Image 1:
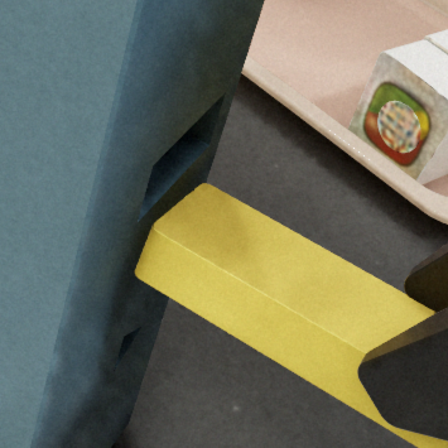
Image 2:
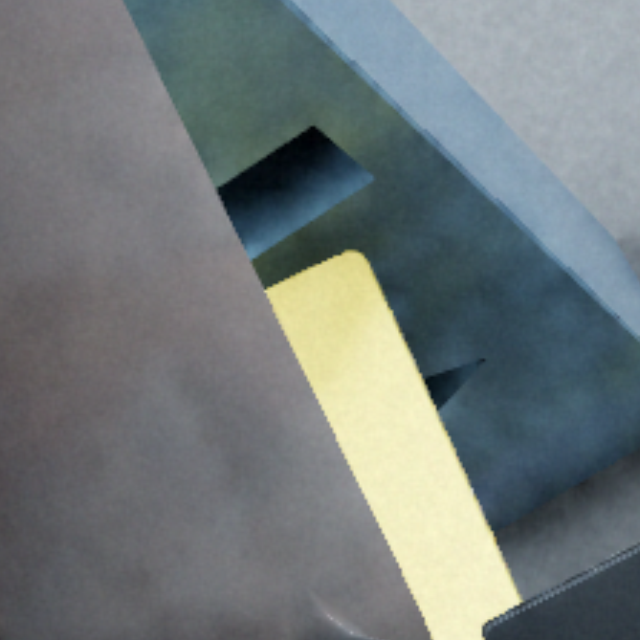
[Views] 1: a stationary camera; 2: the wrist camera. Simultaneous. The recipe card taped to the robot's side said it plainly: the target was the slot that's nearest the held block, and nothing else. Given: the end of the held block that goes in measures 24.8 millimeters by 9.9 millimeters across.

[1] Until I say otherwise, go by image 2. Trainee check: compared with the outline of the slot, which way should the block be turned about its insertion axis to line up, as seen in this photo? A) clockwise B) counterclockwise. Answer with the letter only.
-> B
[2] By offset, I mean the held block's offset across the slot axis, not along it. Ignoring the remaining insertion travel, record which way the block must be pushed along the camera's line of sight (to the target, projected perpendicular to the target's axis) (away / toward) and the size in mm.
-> Toward, 13.0 mm
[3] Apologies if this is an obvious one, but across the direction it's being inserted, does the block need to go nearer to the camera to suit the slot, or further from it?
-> nearer
